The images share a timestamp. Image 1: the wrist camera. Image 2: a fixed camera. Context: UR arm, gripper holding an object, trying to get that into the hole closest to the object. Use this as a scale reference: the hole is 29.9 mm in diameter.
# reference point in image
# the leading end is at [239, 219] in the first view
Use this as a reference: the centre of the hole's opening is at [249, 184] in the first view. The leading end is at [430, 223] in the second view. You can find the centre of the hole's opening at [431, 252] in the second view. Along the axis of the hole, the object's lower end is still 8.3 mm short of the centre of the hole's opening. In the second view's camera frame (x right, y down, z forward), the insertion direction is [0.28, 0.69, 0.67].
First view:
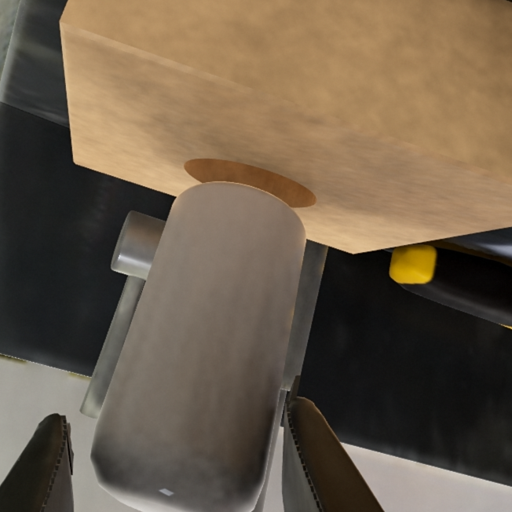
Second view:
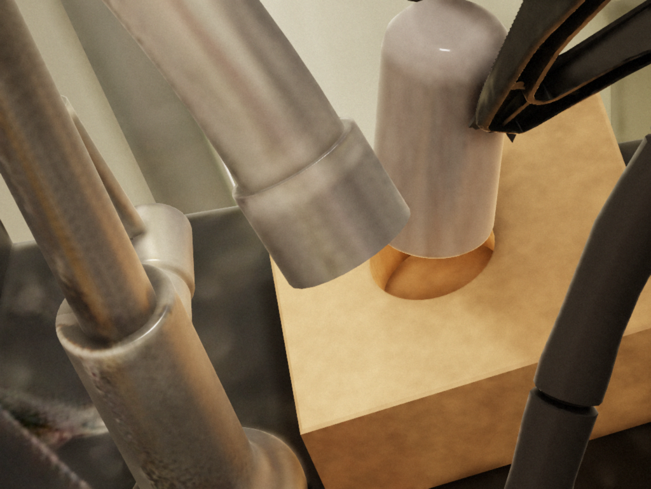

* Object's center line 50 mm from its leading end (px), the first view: [171, 479]
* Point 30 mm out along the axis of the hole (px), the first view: [212, 322]
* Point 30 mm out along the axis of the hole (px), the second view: [397, 159]
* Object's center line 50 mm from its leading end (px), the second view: [448, 39]
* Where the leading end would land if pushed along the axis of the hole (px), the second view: [439, 247]
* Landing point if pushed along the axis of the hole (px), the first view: [249, 182]

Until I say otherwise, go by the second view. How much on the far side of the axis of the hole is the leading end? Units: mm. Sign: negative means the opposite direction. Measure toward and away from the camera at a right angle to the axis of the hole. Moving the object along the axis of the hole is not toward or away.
0

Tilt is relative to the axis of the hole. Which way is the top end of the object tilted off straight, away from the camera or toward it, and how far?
Away from the camera, 2 degrees

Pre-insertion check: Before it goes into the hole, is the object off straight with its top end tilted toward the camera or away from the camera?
Its top end is tilted 2° away from the camera.

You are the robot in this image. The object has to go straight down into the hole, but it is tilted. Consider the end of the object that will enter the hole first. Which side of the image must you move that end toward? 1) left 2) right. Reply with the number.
2

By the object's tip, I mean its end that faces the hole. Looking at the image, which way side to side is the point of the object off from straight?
Left

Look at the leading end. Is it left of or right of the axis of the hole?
Right

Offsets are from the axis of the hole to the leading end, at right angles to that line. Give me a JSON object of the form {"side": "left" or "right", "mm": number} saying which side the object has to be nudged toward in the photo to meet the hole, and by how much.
{"side": "left", "mm": 2}

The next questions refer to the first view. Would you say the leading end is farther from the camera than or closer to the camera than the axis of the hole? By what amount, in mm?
Closer, 2 mm

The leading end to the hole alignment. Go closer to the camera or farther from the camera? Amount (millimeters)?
Farther, 2 mm
